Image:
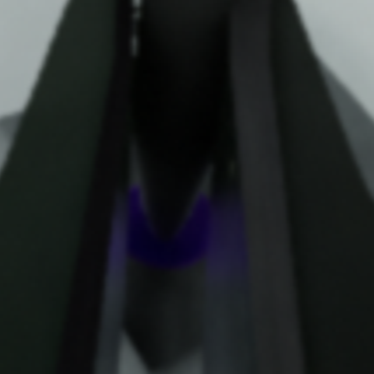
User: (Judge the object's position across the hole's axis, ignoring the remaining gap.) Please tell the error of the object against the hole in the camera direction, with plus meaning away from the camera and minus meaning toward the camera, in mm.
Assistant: -1.6 mm

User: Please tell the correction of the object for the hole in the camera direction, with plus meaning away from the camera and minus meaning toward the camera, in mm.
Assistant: +1.6 mm

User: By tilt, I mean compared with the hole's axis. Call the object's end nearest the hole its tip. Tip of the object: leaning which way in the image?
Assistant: Right

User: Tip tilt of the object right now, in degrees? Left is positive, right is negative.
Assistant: -5°

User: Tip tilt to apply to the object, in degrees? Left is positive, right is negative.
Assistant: +5°
